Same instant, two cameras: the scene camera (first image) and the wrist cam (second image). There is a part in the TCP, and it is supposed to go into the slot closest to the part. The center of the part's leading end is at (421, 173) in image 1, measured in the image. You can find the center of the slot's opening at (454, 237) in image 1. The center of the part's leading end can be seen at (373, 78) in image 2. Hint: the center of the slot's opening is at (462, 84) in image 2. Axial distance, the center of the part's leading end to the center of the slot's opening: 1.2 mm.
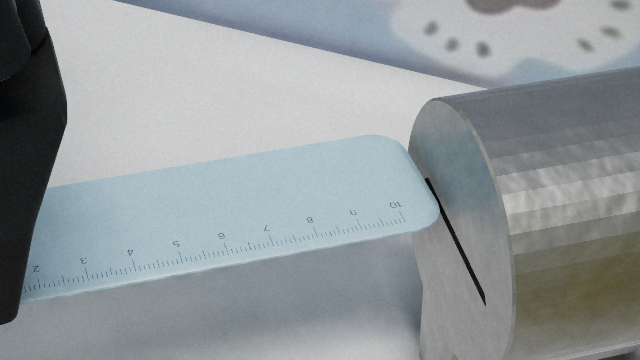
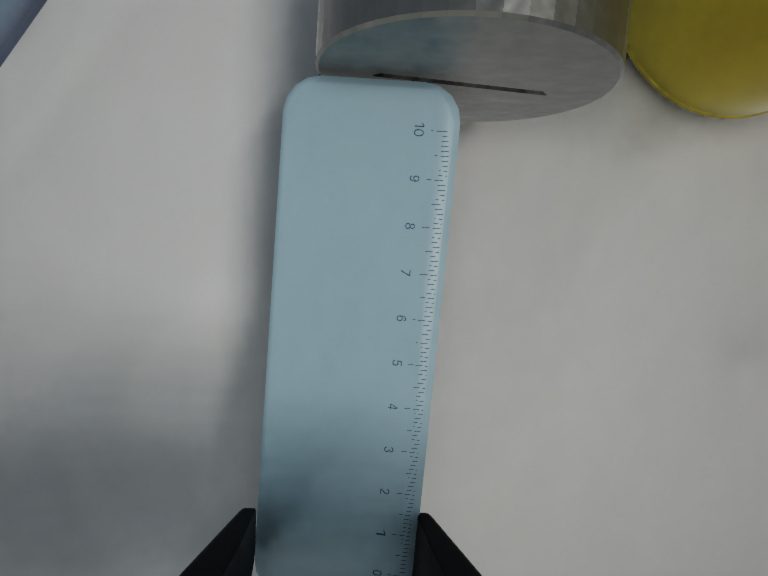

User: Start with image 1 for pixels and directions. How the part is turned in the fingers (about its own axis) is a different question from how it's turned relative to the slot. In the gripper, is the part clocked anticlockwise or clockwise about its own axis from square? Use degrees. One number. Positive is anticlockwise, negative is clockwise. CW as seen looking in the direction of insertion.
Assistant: 10

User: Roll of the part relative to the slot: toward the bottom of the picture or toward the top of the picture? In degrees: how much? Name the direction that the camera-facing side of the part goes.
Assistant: Up, 10°

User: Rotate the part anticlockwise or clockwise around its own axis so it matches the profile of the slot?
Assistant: Clockwise

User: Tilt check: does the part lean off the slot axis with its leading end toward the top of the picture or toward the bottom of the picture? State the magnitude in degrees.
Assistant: 0°

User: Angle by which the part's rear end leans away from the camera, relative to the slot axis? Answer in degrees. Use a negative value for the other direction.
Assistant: 1

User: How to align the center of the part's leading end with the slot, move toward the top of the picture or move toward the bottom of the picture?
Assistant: Down

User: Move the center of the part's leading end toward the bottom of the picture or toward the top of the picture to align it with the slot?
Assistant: Down

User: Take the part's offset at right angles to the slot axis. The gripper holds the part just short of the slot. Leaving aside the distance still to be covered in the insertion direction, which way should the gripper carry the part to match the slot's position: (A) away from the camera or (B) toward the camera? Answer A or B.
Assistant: B

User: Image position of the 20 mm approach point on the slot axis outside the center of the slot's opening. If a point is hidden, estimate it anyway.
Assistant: (370, 252)

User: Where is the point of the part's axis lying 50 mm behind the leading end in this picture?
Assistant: (210, 210)

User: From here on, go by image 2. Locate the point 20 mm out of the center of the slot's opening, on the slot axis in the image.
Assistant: (453, 178)

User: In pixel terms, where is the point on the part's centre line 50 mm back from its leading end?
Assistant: (353, 312)

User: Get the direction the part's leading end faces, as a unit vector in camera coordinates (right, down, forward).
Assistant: [0.09, -0.99, -0.11]

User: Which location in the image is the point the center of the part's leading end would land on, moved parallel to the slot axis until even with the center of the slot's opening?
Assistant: (373, 72)

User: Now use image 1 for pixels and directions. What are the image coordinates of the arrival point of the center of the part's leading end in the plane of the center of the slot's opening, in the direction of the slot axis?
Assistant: (426, 172)
